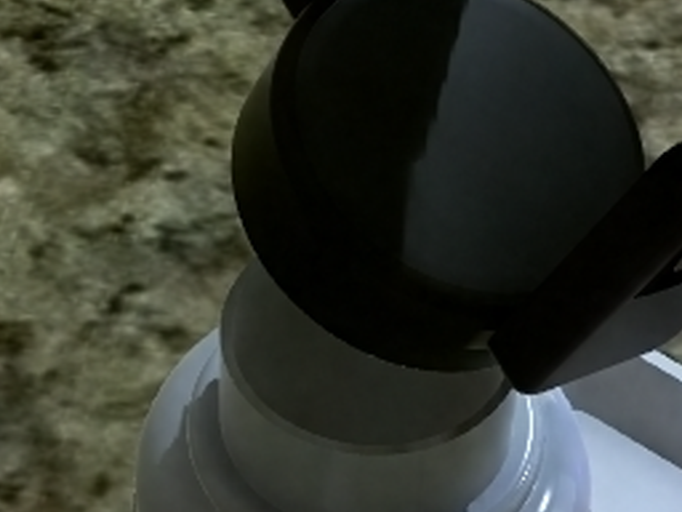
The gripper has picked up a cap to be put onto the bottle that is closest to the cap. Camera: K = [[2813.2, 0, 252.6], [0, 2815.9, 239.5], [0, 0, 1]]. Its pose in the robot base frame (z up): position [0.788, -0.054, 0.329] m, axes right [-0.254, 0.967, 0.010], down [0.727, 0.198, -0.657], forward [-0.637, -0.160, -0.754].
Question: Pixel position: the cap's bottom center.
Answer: (413, 199)
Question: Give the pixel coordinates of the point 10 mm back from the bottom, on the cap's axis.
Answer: (450, 150)
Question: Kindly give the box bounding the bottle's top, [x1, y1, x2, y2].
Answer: [218, 217, 524, 455]
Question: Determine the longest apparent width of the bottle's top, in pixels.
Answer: 306
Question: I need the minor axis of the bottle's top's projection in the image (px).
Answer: 234
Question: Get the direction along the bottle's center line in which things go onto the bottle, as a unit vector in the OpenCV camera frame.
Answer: [-0.01, 0.66, 0.75]
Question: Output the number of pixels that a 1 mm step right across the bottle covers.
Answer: 9.7
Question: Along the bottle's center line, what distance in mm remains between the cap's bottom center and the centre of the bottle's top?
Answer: 11.9 mm
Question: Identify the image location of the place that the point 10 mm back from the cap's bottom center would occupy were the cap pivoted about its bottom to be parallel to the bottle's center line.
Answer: (418, 132)
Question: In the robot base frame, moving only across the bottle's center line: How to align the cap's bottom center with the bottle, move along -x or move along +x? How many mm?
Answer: 8.7 mm +x
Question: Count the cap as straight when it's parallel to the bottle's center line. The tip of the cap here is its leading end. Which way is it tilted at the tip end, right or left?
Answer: left
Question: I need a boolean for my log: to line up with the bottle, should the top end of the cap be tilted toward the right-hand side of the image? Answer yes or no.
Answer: no
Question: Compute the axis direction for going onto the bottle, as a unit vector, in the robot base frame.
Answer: [0.00, 0.00, -1.00]
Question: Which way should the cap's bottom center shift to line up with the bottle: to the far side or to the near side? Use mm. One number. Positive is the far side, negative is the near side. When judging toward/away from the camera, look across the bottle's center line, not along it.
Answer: -8.2
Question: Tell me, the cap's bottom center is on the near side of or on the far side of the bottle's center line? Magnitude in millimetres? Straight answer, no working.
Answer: 8.2 mm to the far side
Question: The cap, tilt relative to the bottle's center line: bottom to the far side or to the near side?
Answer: Far side
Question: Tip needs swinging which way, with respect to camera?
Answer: Toward the camera.
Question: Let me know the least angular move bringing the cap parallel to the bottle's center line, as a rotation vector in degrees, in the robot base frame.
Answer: [21, -5, 0]
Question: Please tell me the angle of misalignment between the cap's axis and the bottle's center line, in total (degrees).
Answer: 22
